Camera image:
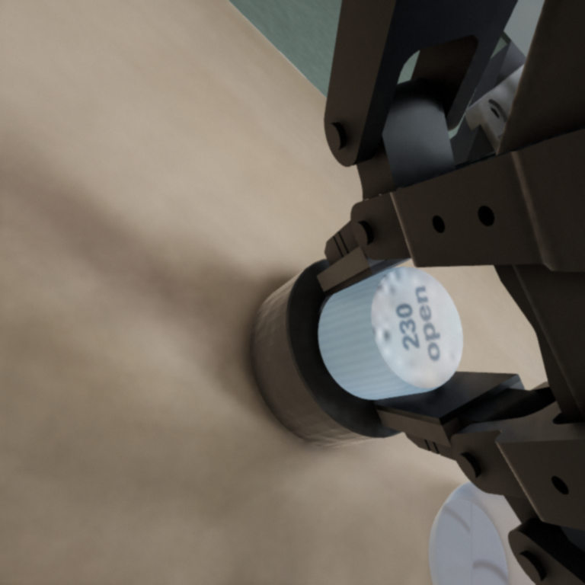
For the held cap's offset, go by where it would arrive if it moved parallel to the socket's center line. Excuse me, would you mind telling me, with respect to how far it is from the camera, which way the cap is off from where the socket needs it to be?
Too near the camera
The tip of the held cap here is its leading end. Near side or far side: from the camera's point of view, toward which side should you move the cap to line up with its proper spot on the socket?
Far side
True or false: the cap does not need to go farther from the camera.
False
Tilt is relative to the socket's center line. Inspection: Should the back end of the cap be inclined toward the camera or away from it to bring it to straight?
The back end should be inclined 7° away from the camera.
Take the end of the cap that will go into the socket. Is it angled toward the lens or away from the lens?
Away from the lens
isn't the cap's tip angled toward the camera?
no
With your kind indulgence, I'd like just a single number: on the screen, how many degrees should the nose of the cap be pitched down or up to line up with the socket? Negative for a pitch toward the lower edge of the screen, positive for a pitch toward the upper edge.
-6°
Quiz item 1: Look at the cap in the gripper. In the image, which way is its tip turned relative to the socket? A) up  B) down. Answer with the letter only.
A
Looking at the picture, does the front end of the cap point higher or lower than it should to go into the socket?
higher
